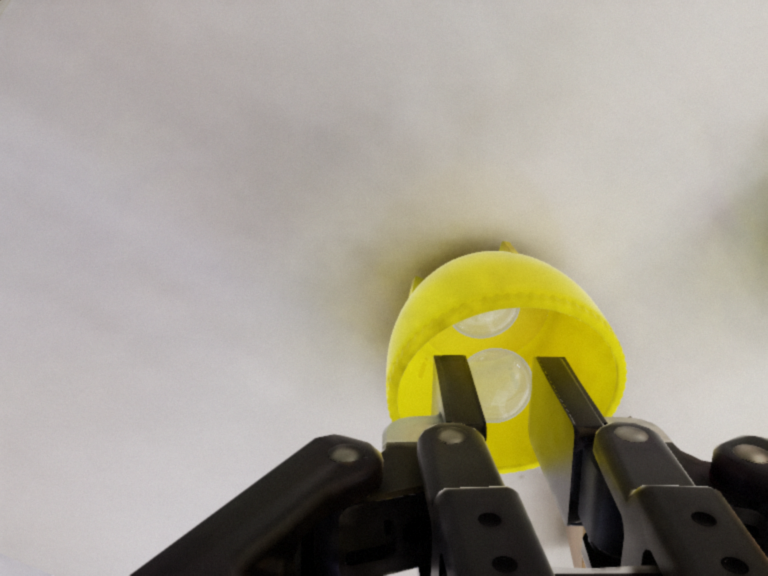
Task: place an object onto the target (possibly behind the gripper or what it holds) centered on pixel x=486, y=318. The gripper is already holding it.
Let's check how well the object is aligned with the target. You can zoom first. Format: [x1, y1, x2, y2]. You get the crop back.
[380, 250, 580, 450]
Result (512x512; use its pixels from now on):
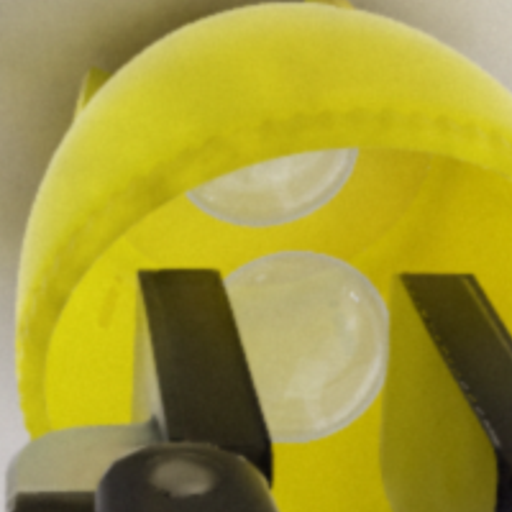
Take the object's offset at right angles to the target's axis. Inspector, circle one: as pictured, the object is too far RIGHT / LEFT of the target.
Left
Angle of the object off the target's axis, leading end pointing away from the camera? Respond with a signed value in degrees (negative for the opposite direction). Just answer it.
9
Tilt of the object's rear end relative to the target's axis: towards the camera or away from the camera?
Towards
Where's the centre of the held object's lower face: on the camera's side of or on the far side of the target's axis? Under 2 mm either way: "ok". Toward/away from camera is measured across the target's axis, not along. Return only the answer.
ok
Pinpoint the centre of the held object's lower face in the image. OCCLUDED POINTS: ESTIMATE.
[286, 333]
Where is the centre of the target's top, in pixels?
[273, 176]
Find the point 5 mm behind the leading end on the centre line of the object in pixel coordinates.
[294, 363]
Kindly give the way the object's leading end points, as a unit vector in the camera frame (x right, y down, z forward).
[-0.02, -0.45, 0.89]
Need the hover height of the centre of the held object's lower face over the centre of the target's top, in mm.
22.6 mm
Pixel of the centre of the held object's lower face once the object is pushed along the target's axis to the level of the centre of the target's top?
[247, 184]
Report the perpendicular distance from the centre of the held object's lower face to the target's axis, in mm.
2.8 mm
